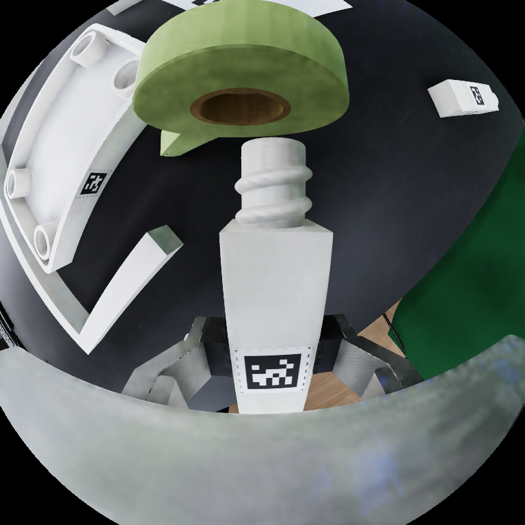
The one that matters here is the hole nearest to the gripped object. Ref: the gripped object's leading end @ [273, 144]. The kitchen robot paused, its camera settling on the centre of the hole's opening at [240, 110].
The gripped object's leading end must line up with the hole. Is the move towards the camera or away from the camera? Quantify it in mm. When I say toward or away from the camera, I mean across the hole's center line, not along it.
away, 4.8 mm
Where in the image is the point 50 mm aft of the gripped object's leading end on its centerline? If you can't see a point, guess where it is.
[272, 291]
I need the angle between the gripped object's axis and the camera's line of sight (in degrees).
75.8 degrees
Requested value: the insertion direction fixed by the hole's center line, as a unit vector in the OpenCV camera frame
[0.00, -0.95, -0.32]
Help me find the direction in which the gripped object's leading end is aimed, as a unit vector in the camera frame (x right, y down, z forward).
[0.00, -0.95, -0.32]
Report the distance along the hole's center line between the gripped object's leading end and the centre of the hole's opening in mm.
14.4 mm
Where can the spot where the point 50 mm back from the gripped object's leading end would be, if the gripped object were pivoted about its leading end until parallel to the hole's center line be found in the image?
[272, 291]
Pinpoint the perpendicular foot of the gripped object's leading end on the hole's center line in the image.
[239, 148]
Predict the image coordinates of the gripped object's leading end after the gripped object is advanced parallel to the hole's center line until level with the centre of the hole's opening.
[273, 105]
